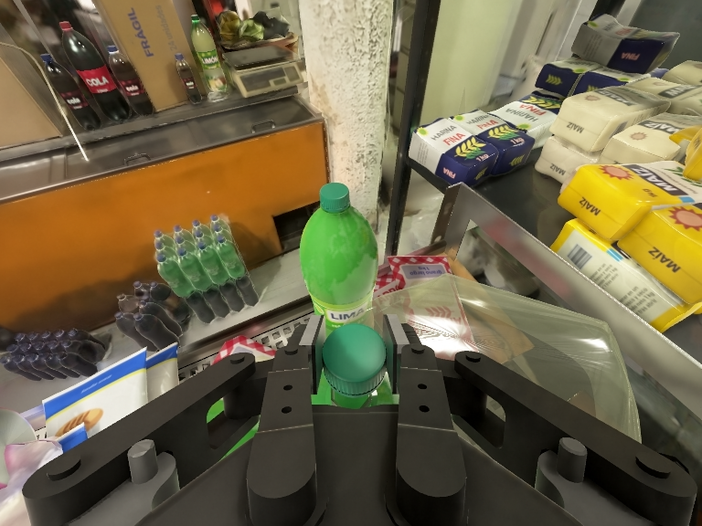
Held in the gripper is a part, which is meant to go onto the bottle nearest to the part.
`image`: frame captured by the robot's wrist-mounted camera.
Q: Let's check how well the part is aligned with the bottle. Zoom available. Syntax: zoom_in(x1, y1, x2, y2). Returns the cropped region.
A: zoom_in(290, 310, 410, 430)
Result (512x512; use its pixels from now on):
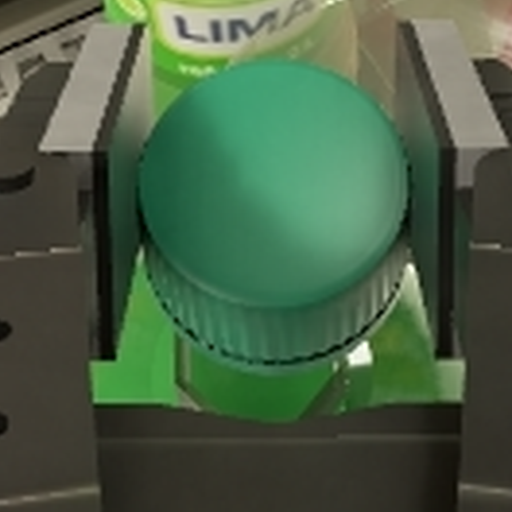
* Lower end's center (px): (275, 239)
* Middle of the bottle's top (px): (259, 338)
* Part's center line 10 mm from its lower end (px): (274, 198)
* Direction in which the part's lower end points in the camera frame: [0.02, 0.71, 0.71]
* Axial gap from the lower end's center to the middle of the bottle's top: 35.9 mm
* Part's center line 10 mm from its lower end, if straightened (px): (274, 205)
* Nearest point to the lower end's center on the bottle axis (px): (252, 241)
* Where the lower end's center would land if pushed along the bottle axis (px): (278, 337)

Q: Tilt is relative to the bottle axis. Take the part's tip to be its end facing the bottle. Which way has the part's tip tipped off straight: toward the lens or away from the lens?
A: Toward the lens, by 4°.

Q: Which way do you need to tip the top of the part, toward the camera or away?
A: toward

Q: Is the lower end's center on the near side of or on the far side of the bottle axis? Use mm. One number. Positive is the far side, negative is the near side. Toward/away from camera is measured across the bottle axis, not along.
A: 0.1

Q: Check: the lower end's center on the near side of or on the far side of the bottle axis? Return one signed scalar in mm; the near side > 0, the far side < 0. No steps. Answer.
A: -0.1
